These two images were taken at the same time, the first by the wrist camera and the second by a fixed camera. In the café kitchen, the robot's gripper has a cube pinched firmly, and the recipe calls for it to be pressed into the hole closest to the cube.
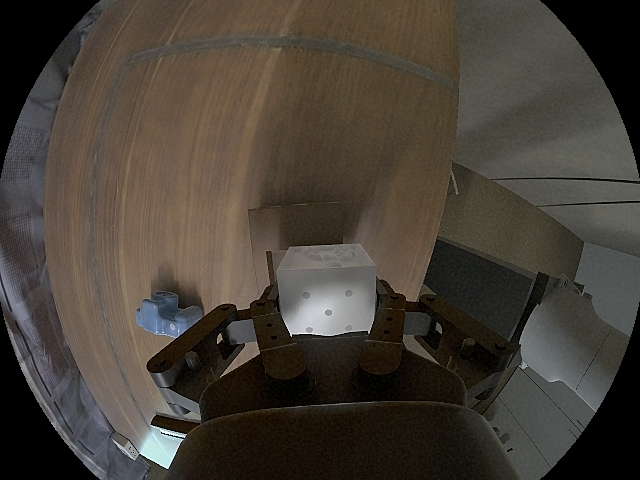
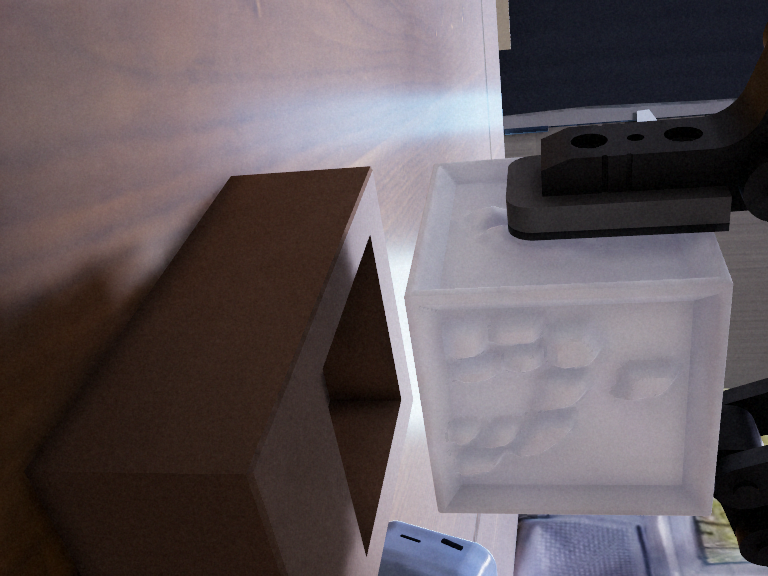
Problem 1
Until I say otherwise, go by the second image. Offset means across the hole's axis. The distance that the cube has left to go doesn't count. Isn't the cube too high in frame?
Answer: Yes
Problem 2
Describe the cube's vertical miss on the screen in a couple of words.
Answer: Too far up
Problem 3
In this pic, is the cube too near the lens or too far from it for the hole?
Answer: Too near
